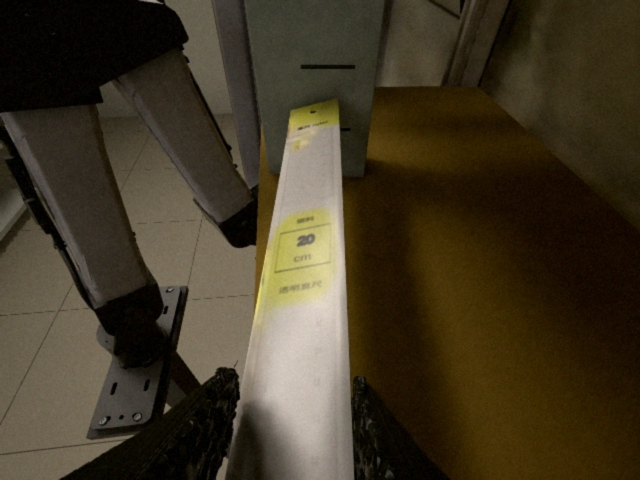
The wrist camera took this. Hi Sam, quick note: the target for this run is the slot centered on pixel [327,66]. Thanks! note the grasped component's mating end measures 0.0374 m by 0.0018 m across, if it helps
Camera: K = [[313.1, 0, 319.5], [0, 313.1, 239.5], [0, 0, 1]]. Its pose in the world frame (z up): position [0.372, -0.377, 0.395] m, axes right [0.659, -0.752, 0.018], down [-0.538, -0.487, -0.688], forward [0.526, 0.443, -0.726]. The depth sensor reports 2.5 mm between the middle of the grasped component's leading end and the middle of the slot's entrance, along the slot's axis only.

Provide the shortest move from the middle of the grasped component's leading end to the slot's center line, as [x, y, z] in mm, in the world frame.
[6.3, -7.4, 26.2]
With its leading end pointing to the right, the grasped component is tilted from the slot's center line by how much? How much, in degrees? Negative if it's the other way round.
0.4
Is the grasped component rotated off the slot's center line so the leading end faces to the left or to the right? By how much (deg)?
0.4 deg right
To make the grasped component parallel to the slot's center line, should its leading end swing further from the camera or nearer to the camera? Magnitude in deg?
0.4 deg further
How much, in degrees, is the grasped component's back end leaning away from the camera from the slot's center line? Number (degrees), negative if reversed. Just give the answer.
0.4
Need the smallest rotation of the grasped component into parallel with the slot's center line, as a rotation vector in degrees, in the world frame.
[0, 0, 0]
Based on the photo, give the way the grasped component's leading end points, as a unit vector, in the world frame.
[0.77, 0.64, 0.01]
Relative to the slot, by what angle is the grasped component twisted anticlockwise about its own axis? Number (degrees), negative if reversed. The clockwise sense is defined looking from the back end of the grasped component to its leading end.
15.1
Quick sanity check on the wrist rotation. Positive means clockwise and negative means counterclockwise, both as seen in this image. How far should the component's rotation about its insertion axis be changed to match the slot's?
15.1°
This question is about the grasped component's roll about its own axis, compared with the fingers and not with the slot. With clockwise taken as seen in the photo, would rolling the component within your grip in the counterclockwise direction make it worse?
Yes
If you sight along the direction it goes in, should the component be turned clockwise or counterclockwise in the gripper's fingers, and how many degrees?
Clockwise, 19.1 degrees
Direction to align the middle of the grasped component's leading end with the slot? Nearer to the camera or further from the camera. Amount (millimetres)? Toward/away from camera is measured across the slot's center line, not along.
26 mm nearer
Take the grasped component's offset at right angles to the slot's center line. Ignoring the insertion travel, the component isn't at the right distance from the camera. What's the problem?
It's too far from the camera.
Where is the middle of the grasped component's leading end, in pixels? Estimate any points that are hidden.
[314, 105]
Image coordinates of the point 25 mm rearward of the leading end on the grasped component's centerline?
[312, 120]
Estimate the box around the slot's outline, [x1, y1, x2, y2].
[300, 64, 354, 69]
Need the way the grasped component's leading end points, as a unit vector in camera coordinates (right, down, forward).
[0.02, -0.73, 0.68]
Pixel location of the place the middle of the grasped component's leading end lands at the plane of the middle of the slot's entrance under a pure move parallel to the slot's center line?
[314, 103]
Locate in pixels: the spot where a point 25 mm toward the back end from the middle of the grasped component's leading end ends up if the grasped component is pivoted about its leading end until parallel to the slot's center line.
[313, 120]
